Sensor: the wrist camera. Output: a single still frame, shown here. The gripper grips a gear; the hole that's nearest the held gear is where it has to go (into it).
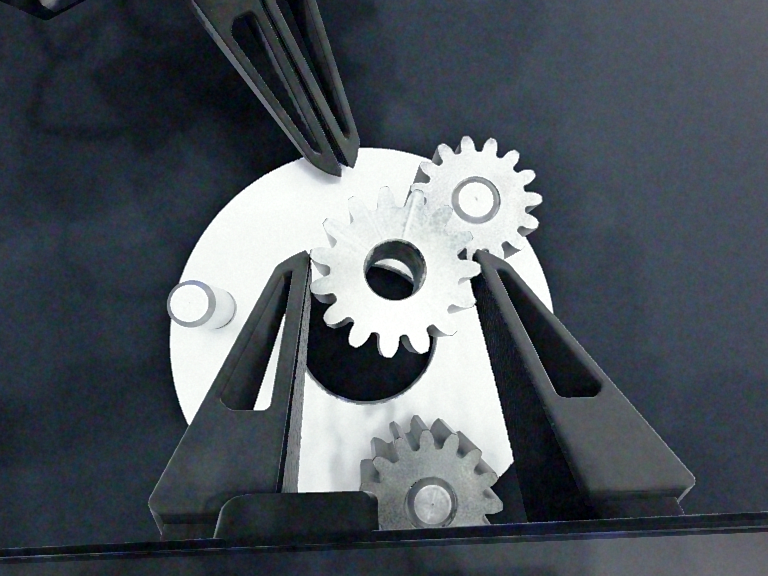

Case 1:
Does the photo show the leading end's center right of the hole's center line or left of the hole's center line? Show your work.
Leading end at (389, 283), hole at (366, 332)
Gap along the axis ≈ 26.5 mm
Pushed straight in, it lands at (384, 292)
Its miss has a component of 17.6 px right
Scale that way ≈ 2.8 px/mm
Offset = 17.6 / 2.8 = 6.3 mm
Final answer: right
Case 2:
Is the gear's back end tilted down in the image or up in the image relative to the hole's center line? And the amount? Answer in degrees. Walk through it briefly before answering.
Leading end at (389, 283)
20 mm back along its center line: (393, 273)
If it were straight, that would be at (393, 274)
The difference has a component of 0.7 px up in the image
At about 3.87 px/mm, that's 0.7 / 3.87 = 0.2 mm
Its back end leans asin(0.2 / 20) = 1° that way, so its leading end points down in the image
Final answer: up, 1°
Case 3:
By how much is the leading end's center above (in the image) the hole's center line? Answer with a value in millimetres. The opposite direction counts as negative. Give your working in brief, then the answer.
Leading end at (389, 283), hole at (366, 332)
Gap along the axis ≈ 26.5 mm
Pushed straight in, it lands at (384, 292)
Its miss has a component of 40.0 px up in the image
Scale that way ≈ 2.8 px/mm
Offset = 40.0 / 2.8 = 14.3 mm
Final answer: 14.3
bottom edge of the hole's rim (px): (366, 404)
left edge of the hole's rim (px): (295, 332)
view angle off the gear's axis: 8°
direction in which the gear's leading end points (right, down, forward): [-0.05, 0.12, 0.99]
